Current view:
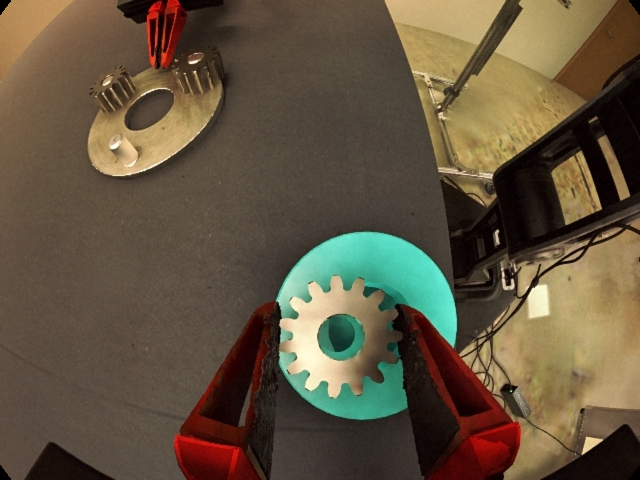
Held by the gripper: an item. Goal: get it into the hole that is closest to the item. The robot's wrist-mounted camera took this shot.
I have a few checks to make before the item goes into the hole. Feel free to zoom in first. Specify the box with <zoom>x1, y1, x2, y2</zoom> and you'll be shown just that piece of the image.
<zoom>220, 200, 470, 450</zoom>
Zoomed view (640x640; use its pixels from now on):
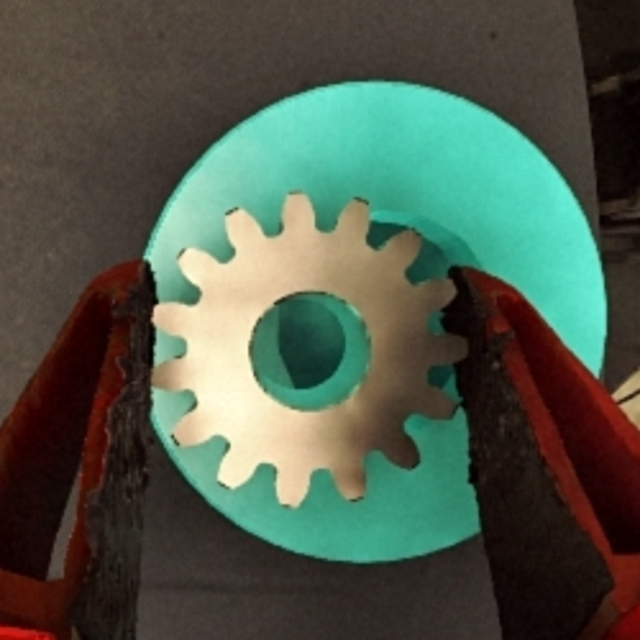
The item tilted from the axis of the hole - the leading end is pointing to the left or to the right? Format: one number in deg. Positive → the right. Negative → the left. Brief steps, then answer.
Leading end at (299, 344)
20 mm back along its center line: (307, 349)
If it were straight, that would be at (319, 352)
The difference has a component of 11.7 px to the left
At about 7.3 px/mm, that's 11.7 / 7.3 = 1.6 mm
Its back end leans asin(1.6 / 20) = 5° that way, so its leading end points to the right
Final answer: 5
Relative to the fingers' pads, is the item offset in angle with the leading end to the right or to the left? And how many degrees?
0°
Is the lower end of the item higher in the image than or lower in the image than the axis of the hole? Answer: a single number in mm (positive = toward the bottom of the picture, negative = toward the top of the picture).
2.4
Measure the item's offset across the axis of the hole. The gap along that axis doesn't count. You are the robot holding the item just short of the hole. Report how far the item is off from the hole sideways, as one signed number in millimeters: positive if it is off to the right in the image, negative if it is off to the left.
-20.1 mm
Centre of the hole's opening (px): (391, 323)
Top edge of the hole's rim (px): (388, 210)
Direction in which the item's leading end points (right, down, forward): [0.00, 0.31, 0.95]
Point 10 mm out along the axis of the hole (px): (406, 325)
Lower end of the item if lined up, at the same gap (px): (416, 325)
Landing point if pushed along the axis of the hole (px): (287, 339)
